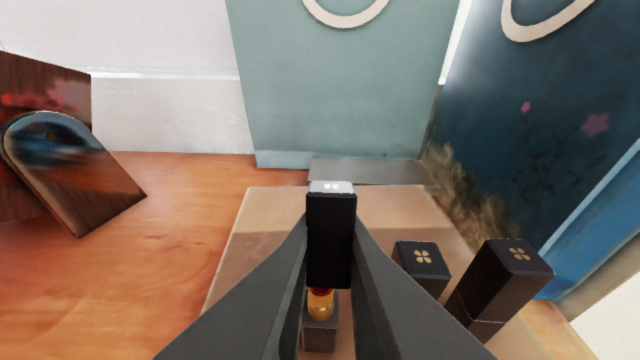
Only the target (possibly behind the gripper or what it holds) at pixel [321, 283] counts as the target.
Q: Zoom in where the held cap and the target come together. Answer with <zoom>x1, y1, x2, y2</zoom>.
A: <zoom>270, 170, 410, 310</zoom>
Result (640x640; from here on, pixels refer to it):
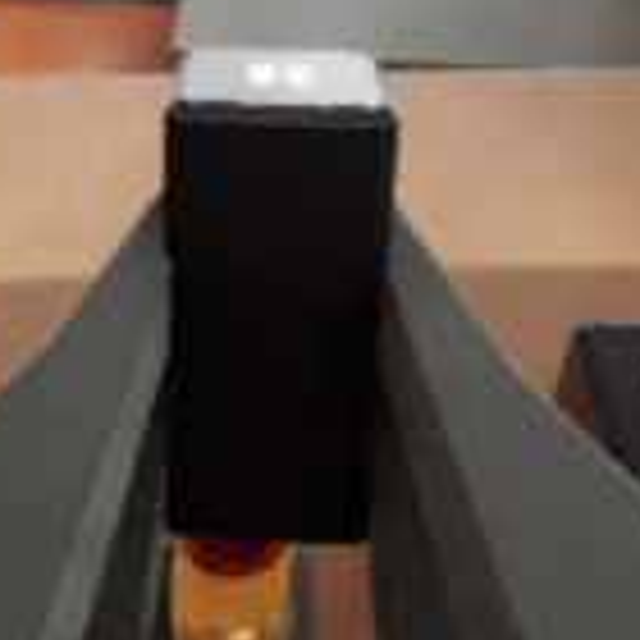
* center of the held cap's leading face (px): (266, 470)
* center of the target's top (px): (234, 520)
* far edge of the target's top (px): (237, 466)
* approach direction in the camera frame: [-0.01, 0.83, 0.56]
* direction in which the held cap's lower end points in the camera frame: [-0.02, 0.97, 0.26]
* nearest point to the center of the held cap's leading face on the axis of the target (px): (236, 469)
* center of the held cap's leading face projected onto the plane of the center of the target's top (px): (263, 521)
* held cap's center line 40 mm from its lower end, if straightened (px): (282, 186)
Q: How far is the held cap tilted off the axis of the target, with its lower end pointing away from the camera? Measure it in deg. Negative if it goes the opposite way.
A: -19
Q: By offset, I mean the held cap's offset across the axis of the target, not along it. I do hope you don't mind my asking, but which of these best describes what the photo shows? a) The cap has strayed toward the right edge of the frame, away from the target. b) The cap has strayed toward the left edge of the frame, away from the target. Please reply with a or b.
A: a
